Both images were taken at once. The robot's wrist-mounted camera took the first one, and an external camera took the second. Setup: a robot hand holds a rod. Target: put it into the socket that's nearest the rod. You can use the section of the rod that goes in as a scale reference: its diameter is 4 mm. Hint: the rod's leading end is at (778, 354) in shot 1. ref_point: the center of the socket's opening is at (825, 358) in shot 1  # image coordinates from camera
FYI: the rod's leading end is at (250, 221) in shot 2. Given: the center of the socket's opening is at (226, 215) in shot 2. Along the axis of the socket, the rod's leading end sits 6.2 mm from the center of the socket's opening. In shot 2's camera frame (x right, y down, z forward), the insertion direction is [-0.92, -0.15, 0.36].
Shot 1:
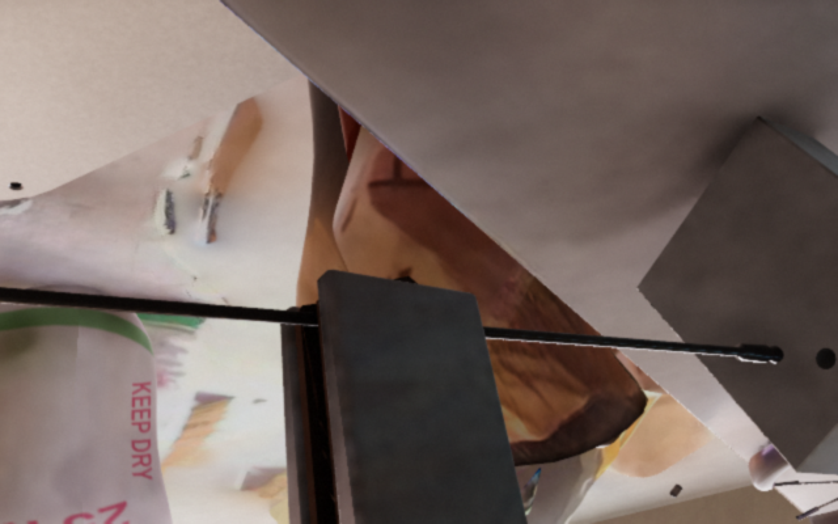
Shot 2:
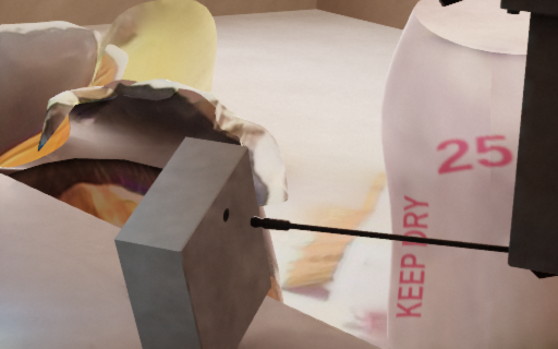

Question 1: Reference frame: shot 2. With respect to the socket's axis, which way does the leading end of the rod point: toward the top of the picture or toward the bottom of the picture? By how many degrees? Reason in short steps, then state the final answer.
Leading end at (250, 221)
50 mm back along its center line: (393, 237)
If it were straight, that would be at (392, 246)
The difference has a component of 9.3 px toward the top of the picture
At about 3.1 px/mm, that's 9.3 / 3.1 = 3.0 mm
Its back end leans asin(3.0 / 50) = 3° that way, so its leading end points toward the bottom of the picture
=> 3 degrees down

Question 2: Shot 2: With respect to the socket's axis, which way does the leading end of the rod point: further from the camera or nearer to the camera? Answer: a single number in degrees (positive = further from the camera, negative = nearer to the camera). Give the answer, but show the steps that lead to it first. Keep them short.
If it were straight, the rod would be seen about 68° from end-on
It's seen about 68° from end-on
Its back end leans 68 - 68 = 0°
=> 0

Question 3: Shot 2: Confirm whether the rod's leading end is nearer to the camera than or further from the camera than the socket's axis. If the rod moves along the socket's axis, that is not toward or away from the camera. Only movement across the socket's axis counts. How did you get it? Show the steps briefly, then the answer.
Shot 2: leading end at (250, 221), socket at (226, 215)
Shot 1: leading end at (778, 354), socket at (825, 358)
Let g be the gap along the axis, d the offset away from shot 2's camera, and s the offset downward in shot 2
s ≈ 0.7 mm
In shot 2 it looks 8.5 mm out along the axis: 0.92 g + 0.39 d = 8.5
In shot 1 it looks 9.3 mm out along the axis: 0.53 g + 0.82 d + 0.2 s = 9.3
Solving: g = 6.2 mm, d = 7.2 mm
=> further
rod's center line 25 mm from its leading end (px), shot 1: (704, 349)
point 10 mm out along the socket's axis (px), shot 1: (798, 353)
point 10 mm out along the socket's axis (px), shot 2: (253, 220)
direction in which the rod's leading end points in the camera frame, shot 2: [-0.93, -0.09, 0.36]
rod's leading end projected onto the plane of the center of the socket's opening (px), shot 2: (234, 218)
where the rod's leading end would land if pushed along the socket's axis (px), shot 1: (795, 357)

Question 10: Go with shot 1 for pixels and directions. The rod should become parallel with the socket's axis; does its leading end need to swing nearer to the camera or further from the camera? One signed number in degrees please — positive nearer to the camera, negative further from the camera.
1

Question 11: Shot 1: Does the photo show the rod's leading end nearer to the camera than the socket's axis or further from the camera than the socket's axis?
further
